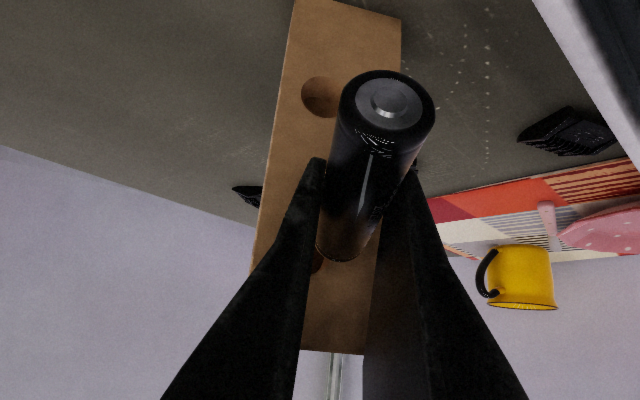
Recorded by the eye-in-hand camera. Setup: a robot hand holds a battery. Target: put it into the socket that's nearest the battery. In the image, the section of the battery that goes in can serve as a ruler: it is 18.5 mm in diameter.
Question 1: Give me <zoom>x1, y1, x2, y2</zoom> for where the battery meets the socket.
<zoom>250, 130, 490, 370</zoom>
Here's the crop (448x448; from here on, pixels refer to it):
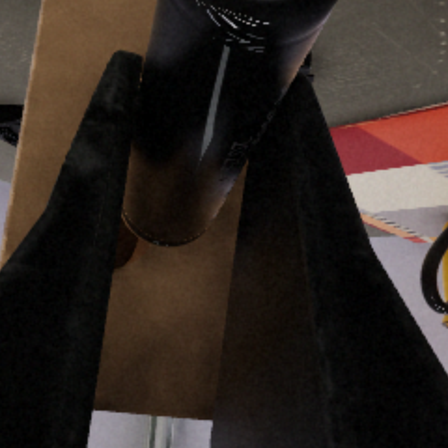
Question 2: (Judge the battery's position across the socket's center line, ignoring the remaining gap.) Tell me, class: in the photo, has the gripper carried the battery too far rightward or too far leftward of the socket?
It has carried it too far rightward.
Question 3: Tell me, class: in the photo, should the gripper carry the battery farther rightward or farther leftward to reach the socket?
It should carry it farther leftward.
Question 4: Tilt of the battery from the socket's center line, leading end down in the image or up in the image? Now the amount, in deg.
Down, 10 deg
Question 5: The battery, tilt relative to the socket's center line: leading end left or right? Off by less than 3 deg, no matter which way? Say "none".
Right
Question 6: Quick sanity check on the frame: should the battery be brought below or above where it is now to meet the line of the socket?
Below
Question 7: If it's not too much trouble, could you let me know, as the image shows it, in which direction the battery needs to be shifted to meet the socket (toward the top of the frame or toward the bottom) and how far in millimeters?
Toward the bottom of the frame, 2.0 mm
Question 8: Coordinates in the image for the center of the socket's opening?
(107, 215)
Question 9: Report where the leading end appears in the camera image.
(166, 202)
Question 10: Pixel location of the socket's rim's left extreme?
(54, 213)
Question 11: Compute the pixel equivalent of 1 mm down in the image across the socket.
5.2
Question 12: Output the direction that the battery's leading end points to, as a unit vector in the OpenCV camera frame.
[-0.09, 0.47, 0.88]
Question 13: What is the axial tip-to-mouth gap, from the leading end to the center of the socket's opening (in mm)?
4.9 mm
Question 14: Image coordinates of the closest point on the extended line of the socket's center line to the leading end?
(112, 210)
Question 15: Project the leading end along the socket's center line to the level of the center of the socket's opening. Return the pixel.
(159, 207)
